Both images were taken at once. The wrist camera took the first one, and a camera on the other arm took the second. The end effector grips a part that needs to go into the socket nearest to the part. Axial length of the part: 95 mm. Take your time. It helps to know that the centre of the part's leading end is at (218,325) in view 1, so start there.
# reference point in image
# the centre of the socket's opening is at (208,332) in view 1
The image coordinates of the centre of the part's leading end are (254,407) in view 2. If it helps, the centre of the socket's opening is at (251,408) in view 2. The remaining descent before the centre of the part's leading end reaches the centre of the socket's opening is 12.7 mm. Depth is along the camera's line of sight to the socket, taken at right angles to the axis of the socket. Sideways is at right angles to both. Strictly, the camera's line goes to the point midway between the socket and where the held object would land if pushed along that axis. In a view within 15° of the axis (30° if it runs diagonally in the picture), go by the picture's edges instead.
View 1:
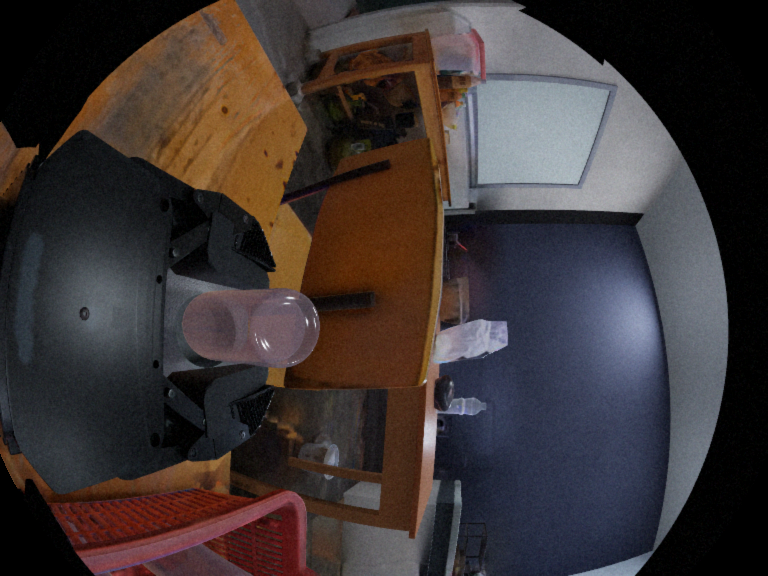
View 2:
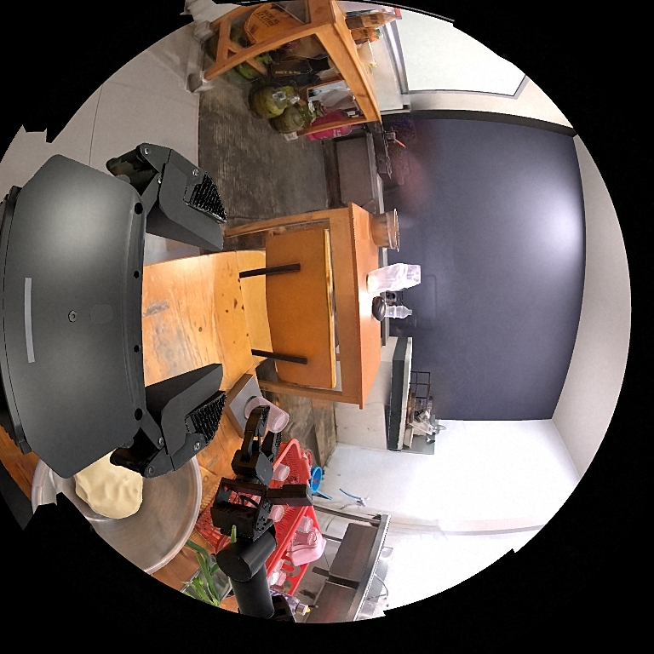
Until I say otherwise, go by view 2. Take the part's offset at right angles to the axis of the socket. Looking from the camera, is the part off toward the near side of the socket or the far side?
Near side
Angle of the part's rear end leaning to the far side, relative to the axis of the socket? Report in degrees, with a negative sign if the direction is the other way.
-10
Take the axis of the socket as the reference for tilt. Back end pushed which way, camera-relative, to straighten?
Away from the camera.
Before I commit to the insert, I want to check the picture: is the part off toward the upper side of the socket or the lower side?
It's off toward the upper side in the picture.
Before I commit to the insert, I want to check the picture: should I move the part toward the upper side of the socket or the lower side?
Move it toward the lower side in the picture.
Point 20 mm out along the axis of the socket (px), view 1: (224,333)
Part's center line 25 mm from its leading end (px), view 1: (232,326)
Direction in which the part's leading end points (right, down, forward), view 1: [-0.86, 0.07, 0.51]
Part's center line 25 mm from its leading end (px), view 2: (261,411)
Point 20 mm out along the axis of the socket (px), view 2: (258,409)
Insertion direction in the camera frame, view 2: [-0.94, -0.03, 0.35]
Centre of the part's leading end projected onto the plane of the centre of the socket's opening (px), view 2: (250,406)
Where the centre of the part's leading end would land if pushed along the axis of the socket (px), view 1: (208,324)
